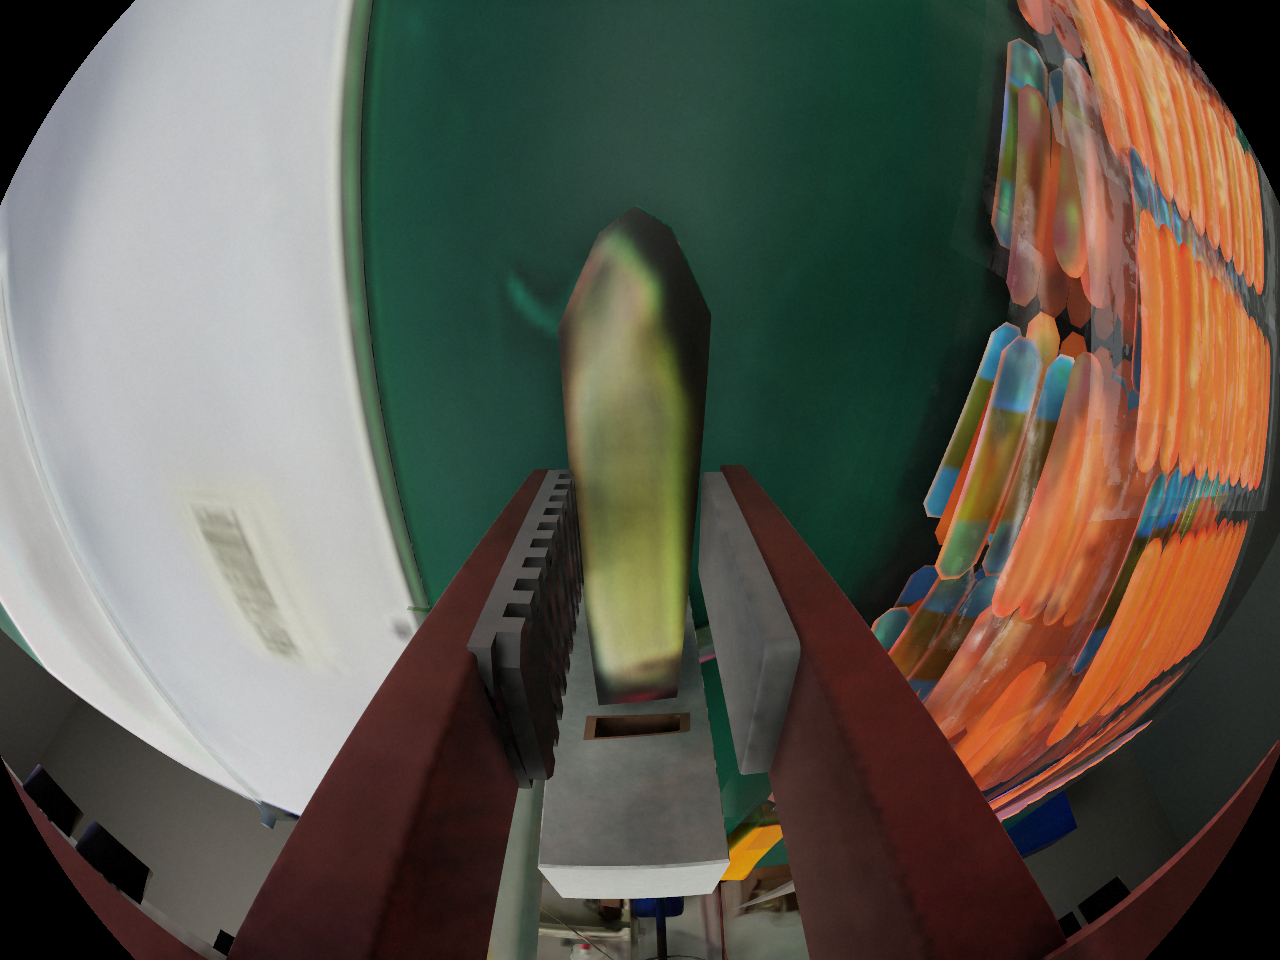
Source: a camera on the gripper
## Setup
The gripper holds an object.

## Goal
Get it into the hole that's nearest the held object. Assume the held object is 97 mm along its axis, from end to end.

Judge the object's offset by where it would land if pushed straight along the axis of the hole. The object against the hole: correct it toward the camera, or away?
toward the camera
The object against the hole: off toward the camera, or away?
away
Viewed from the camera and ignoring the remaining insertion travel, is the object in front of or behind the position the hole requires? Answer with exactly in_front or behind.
behind
